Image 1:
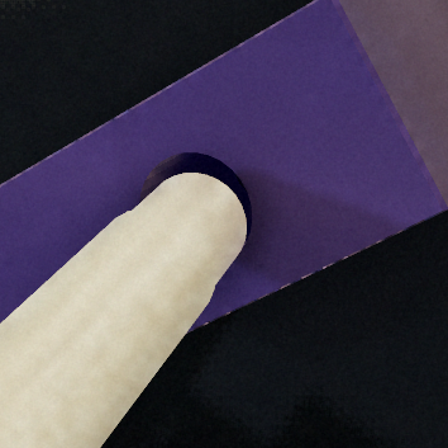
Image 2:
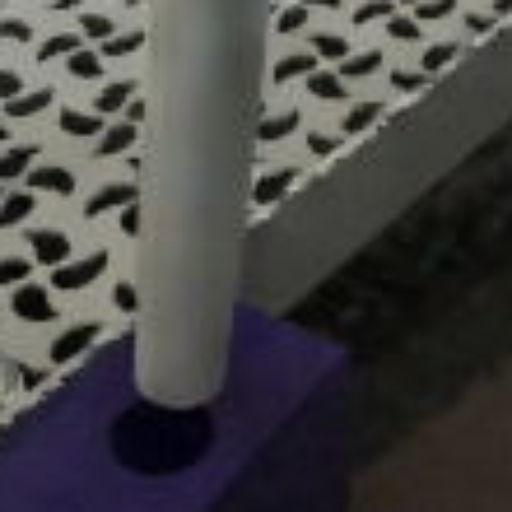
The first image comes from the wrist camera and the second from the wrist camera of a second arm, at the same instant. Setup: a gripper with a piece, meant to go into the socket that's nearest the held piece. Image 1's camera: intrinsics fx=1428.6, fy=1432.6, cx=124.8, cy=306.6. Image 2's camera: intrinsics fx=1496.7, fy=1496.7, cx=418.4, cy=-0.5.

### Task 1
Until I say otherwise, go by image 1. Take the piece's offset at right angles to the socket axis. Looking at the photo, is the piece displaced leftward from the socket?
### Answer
No
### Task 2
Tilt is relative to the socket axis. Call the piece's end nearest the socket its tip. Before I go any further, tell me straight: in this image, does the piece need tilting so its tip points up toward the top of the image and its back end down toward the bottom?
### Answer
No
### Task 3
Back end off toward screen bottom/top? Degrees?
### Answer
Toward screen bottom, 3°
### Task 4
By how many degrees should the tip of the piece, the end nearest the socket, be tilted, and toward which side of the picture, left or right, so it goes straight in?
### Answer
5° to the right
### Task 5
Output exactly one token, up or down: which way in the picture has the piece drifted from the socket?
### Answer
up
